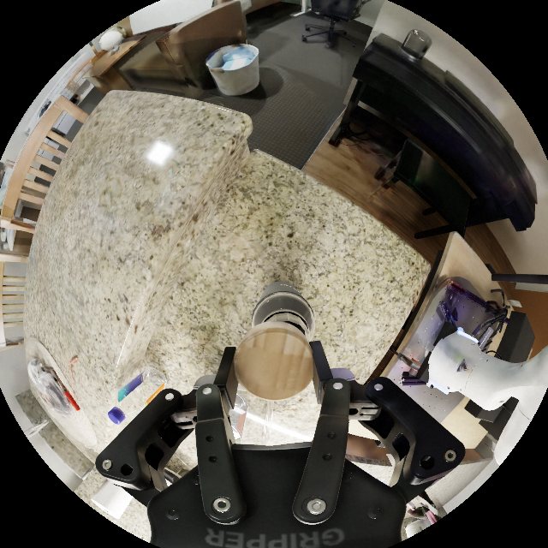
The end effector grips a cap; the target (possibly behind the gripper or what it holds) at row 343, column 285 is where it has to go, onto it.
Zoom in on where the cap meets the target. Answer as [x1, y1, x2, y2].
[200, 300, 340, 440]
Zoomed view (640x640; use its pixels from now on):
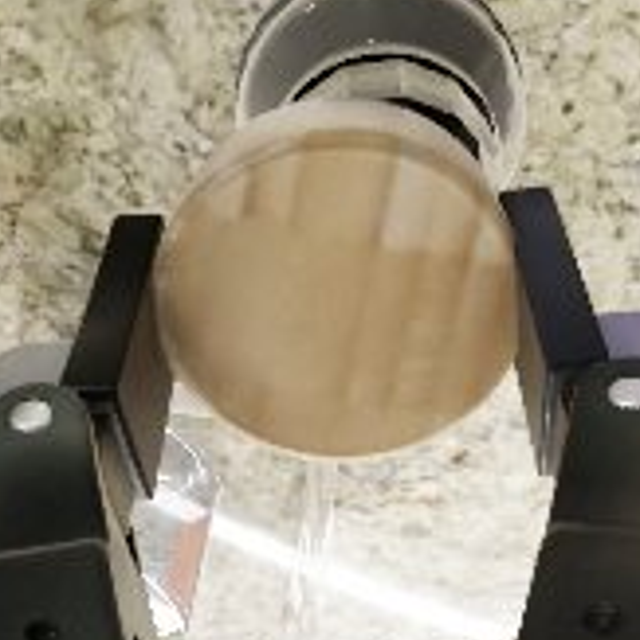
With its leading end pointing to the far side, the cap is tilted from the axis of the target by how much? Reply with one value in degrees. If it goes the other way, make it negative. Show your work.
If it were straight, the cap would be seen about 25° from end-on
It's seen about 21° from end-on
Its tail end leans 25 - 21 = 4° to the near side, so its leading end points to the far side
Answer: 4
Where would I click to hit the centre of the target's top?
[389, 198]
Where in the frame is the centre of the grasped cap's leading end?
[341, 251]
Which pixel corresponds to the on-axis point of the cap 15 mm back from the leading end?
[339, 290]
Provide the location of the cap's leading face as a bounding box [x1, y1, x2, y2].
[180, 96, 503, 388]
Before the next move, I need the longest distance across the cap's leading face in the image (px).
324
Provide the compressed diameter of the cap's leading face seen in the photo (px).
292
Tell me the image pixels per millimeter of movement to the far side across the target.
5.0
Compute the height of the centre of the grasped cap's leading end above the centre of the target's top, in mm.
27.7
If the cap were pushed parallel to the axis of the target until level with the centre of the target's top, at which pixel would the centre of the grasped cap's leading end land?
[343, 188]
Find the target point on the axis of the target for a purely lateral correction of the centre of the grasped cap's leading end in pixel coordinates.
[396, 263]
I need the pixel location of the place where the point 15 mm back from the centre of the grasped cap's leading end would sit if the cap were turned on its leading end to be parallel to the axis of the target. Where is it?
[340, 295]
